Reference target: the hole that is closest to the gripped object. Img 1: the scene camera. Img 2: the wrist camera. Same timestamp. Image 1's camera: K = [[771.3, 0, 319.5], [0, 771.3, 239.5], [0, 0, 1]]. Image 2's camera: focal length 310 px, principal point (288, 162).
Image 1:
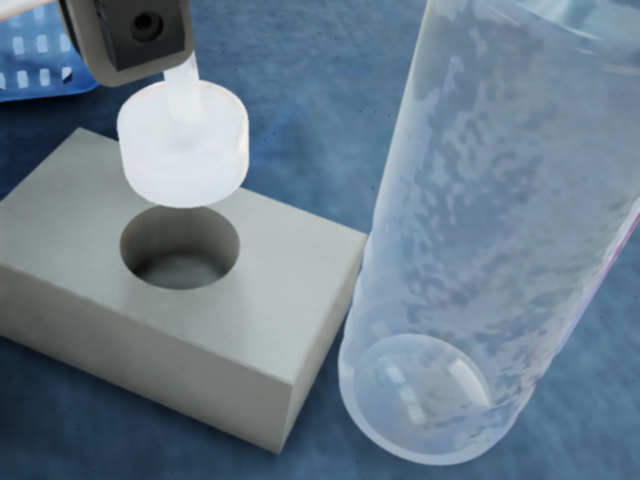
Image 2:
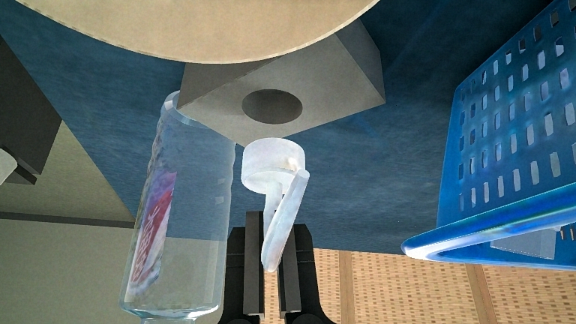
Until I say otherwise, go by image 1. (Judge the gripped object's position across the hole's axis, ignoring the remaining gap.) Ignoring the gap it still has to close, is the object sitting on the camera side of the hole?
No
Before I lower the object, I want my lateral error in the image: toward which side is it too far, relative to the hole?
The right.
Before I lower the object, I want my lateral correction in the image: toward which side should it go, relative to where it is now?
The left.
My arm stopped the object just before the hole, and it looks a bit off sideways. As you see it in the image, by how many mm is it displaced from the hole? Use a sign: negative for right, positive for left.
-1.6 mm
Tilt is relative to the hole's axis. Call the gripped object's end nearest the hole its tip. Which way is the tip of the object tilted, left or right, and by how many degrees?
Right, 4.7 degrees
